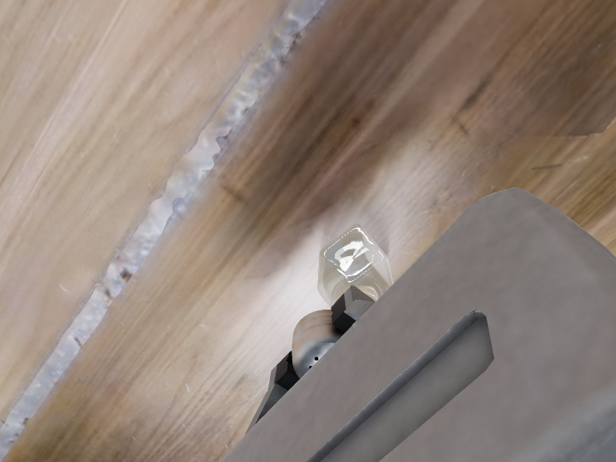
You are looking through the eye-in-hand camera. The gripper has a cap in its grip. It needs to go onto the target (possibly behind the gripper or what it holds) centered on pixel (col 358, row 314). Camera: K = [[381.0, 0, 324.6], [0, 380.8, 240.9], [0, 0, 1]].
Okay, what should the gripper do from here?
Tilt the cap's tail end 3 deg to the left and 3 deg nearer to the camera, pivoting on its leading end. Move the cap 16 mm to the right and 1 mm nearer to the camera. Then push it straight on.
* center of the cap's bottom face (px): (326, 338)
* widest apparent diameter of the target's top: 55 px
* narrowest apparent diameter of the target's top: 49 px
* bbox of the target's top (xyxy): [330, 289, 385, 338]
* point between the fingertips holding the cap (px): (323, 334)
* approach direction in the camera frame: [0.04, -0.31, 0.95]
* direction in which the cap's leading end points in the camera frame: [-0.02, -0.36, 0.93]
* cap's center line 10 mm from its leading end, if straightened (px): (325, 350)
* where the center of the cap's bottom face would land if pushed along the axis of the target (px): (327, 315)
